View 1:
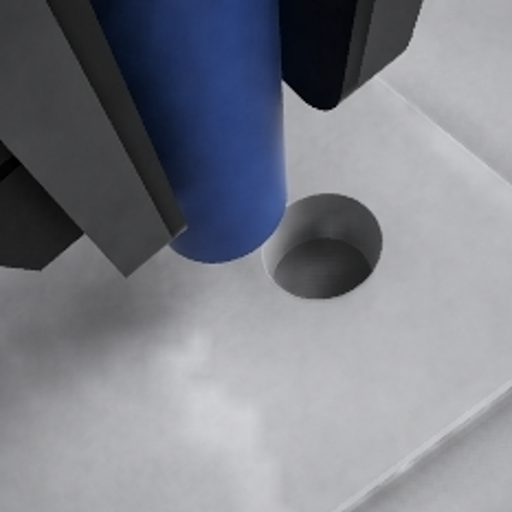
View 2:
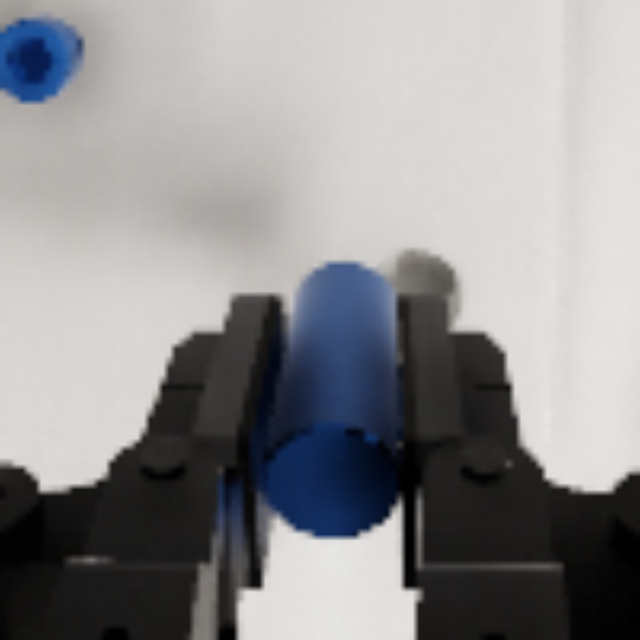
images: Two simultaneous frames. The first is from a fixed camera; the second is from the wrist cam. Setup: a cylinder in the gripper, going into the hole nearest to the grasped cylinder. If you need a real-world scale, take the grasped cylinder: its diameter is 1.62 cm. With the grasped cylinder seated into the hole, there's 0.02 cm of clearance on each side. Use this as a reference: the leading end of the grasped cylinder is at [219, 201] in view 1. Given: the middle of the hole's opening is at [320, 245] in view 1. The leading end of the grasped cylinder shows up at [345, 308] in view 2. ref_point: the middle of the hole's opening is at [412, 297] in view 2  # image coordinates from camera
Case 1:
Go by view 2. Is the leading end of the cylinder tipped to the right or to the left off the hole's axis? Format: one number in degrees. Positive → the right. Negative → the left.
-0.3
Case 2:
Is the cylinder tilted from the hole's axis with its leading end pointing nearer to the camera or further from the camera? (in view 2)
Nearer
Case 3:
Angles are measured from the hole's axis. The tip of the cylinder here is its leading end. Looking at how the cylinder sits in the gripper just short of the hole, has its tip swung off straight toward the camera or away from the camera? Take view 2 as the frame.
Its tip has swung 3.2° toward the camera.
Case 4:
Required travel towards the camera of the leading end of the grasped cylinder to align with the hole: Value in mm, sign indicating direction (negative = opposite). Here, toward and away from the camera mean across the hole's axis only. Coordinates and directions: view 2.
-4.9
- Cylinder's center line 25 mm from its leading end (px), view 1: [169, 29]
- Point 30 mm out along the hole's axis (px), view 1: [317, 92]
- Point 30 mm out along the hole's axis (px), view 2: [416, 371]
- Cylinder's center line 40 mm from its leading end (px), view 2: [334, 445]
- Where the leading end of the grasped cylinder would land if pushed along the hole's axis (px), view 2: [349, 269]
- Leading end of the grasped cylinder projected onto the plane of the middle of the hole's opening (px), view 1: [241, 267]
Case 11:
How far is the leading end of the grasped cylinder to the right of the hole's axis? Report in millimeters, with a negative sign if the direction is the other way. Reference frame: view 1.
-11.9
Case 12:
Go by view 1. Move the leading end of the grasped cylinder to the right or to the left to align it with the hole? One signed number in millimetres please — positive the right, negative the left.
11.9
